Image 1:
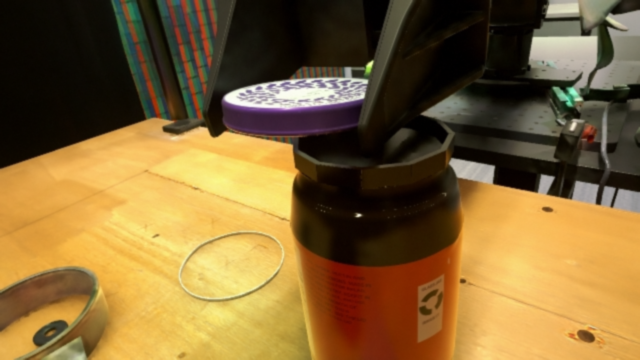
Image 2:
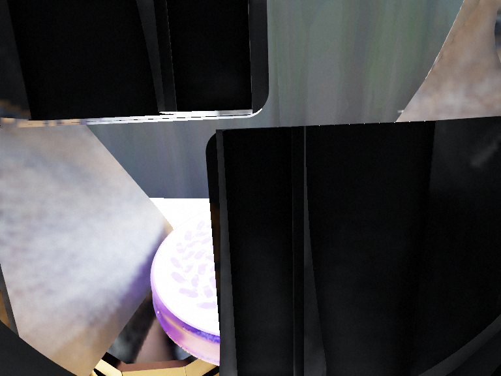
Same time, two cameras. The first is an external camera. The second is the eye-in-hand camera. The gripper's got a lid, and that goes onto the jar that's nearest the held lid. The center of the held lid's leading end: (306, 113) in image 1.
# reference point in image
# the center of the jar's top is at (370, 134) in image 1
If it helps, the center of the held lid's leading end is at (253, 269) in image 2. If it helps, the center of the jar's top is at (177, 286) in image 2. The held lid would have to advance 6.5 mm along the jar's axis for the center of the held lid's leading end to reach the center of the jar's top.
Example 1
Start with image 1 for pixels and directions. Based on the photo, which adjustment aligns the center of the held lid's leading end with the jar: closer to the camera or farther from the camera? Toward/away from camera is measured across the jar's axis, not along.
closer

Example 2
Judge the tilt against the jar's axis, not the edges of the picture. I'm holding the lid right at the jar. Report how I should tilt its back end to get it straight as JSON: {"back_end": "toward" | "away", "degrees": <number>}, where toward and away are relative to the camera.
{"back_end": "toward", "degrees": 4}

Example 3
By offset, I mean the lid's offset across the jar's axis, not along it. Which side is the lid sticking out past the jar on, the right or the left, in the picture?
left

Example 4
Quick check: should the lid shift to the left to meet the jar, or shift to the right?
It should shift to the right.

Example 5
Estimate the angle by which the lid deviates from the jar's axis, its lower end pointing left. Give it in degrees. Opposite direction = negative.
+2

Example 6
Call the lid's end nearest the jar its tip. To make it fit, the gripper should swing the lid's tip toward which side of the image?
Right
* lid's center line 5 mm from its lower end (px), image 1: (305, 100)
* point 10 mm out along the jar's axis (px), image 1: (369, 108)
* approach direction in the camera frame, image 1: [0.10, 0.89, 0.45]
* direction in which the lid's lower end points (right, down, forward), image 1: [0.06, 0.92, 0.39]
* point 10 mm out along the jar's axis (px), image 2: (173, 263)
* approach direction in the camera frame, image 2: [0.04, 0.93, 0.36]
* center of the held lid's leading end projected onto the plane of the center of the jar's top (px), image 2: (254, 283)
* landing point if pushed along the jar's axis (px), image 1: (308, 128)

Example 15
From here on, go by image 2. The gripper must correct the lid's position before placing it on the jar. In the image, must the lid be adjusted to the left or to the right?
To the left

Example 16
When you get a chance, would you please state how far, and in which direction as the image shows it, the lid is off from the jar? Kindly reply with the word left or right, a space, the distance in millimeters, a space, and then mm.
right 27 mm

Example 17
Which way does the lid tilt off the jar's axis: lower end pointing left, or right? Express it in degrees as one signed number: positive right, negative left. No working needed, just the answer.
+1
